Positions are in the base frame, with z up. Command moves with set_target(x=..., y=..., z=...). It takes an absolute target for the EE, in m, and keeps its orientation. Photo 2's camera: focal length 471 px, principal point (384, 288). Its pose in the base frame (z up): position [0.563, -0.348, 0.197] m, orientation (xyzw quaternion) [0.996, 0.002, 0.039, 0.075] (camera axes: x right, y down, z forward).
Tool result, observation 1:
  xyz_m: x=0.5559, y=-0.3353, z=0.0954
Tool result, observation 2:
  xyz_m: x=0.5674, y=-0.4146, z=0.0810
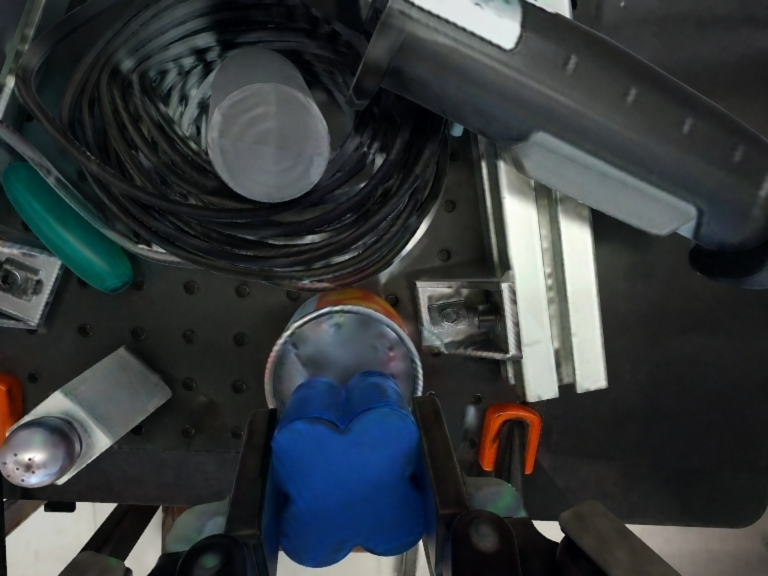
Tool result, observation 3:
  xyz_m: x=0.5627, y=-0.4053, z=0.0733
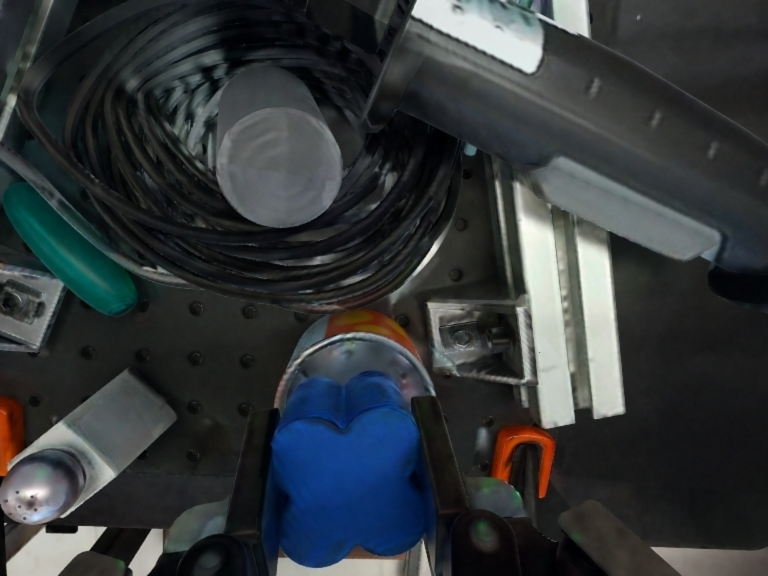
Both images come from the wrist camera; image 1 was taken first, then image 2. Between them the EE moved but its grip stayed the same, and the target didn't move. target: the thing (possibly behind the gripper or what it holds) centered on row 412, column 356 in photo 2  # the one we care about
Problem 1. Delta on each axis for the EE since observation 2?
x=-0.0047, y=0.0093, z=-0.0077

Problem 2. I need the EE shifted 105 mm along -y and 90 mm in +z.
set_target(x=0.5627, y=-0.5103, z=0.1633)

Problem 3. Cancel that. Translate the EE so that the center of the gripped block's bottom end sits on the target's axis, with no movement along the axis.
set_target(x=0.5659, y=-0.4139, z=0.0733)
